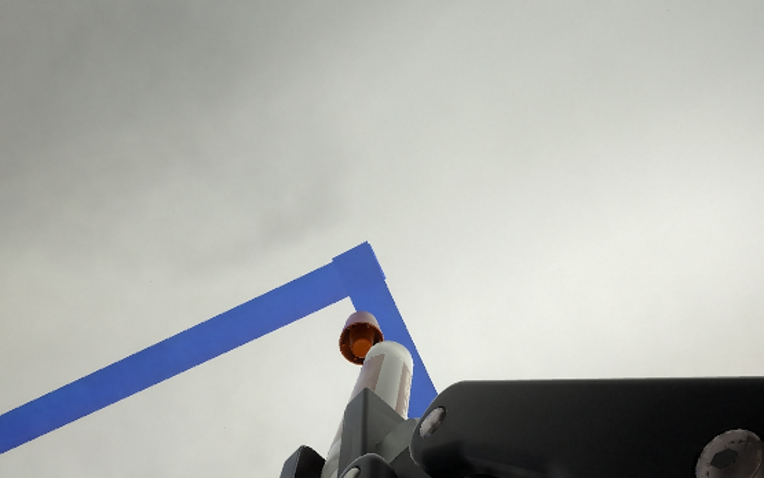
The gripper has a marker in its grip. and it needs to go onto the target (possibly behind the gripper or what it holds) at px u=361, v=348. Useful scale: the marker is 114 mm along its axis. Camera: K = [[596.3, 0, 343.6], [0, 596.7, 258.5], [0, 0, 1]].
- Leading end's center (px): [388, 364]
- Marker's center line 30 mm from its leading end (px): [381, 391]
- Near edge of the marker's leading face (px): [387, 340]
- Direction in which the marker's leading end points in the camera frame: [0.15, -0.12, 0.98]
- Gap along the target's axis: 24.9 mm
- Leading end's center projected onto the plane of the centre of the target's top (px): [386, 340]

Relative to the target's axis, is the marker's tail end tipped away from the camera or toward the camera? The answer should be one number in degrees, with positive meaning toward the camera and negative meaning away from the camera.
+6

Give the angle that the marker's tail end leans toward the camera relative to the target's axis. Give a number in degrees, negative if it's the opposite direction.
+6

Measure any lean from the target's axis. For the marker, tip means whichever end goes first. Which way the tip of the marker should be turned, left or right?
It should be turned to the left.

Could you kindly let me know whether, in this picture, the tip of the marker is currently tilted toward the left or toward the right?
The tip is tilted toward the right.

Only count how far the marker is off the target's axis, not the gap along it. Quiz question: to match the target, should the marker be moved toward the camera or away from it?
Away from it
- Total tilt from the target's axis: 9°
